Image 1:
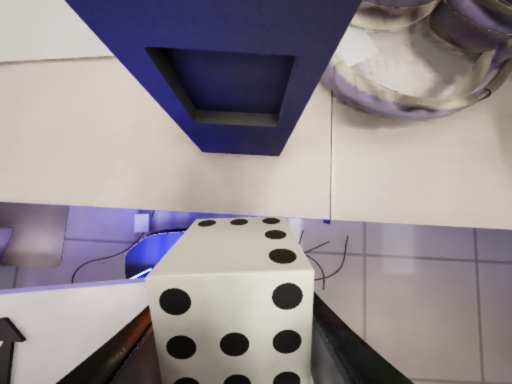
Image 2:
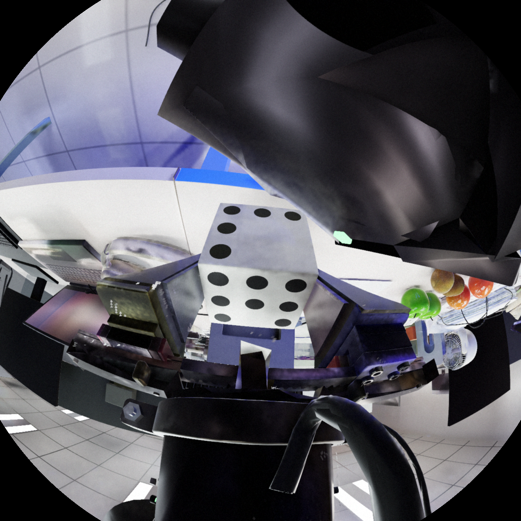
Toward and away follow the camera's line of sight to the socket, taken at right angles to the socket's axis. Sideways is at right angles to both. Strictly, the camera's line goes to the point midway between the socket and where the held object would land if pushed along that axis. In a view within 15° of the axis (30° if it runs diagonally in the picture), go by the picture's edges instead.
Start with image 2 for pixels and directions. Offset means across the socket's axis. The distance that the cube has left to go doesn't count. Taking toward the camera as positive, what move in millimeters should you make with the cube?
-10.8 mm
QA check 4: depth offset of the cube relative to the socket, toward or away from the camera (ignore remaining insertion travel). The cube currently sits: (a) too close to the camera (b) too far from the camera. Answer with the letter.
a
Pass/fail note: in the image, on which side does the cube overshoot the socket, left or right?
Left
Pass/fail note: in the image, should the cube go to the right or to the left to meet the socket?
To the right
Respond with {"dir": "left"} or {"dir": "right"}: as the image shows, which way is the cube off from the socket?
{"dir": "left"}
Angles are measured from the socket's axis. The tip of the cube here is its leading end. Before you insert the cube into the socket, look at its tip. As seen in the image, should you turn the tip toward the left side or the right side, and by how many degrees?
The left side, 9 degrees
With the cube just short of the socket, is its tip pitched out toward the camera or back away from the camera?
Out toward the camera
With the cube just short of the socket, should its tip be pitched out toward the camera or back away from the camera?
Back away from the camera
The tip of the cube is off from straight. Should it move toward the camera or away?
away
